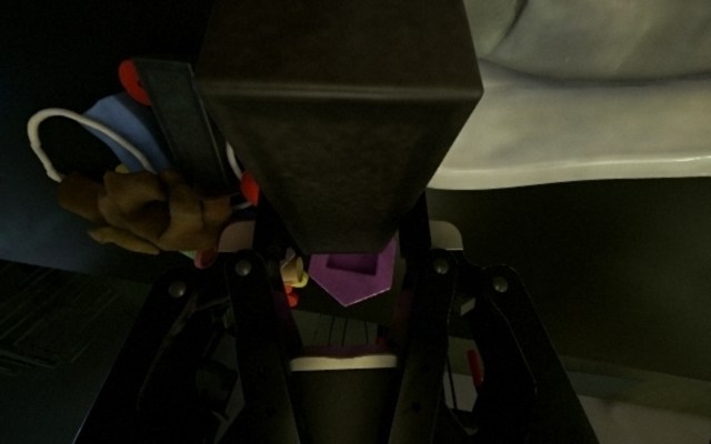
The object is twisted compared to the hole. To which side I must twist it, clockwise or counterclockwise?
Clockwise

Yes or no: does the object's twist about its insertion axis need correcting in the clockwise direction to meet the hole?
Yes

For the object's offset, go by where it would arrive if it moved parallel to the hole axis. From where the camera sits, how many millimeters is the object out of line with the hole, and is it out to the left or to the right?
10 mm, to the left

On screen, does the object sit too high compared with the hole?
No

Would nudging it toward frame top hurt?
No

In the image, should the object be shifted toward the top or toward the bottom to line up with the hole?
Toward the top
